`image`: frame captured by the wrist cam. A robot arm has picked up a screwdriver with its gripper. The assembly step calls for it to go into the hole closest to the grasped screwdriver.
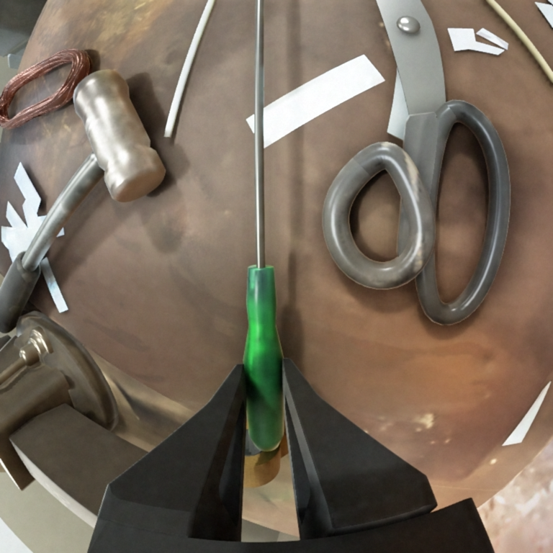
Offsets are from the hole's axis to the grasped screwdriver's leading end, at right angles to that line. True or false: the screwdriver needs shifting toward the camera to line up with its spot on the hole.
False

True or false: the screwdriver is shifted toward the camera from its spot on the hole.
True

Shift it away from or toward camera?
Away

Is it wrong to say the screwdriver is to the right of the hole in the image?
No
